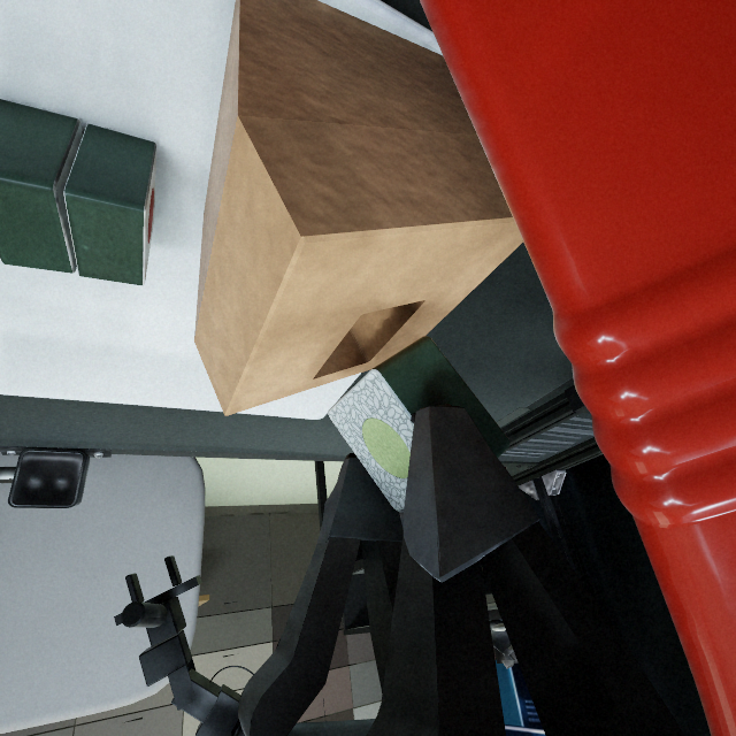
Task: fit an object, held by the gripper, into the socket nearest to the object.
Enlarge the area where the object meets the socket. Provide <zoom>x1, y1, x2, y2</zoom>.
<zoom>230, 230, 460, 460</zoom>
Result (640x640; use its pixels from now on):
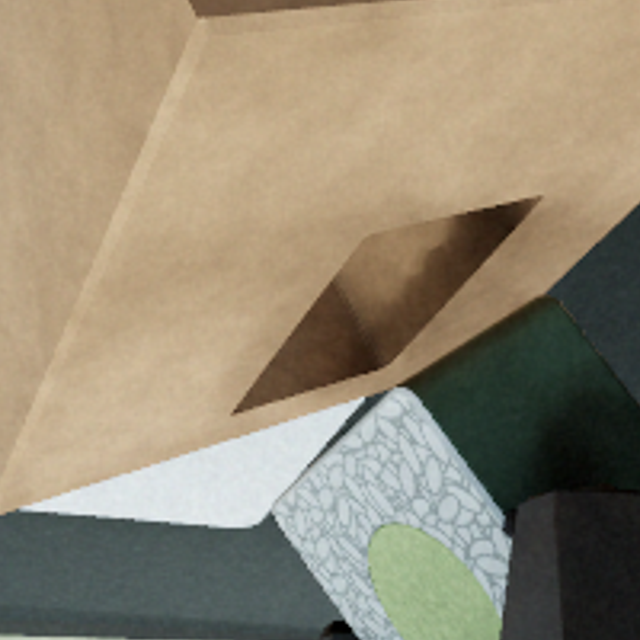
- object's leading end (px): [397, 404]
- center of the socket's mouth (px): [377, 312]
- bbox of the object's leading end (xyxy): [265, 282, 552, 507]
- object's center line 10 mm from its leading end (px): [455, 483]
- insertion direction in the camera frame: [-0.45, -0.86, 0.24]
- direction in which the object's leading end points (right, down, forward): [-0.58, -0.81, 0.10]

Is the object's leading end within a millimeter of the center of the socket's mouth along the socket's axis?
no
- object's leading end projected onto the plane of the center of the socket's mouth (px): [341, 295]
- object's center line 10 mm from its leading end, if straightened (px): [442, 490]

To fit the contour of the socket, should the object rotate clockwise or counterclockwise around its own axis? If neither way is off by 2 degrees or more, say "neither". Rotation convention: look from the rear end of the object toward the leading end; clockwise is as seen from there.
clockwise

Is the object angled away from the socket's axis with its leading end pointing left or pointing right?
left

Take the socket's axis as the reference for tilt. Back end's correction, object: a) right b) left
b

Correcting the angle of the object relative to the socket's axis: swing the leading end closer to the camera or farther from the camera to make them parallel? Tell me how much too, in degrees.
9 degrees farther

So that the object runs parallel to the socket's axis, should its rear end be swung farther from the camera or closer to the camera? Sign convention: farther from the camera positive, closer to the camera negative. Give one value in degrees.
-9

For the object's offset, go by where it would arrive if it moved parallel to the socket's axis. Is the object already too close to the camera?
Yes

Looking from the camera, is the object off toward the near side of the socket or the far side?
Near side

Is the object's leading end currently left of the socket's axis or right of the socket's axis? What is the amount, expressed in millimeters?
2.7 mm left

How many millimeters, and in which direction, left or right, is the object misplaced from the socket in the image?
2.7 mm, left
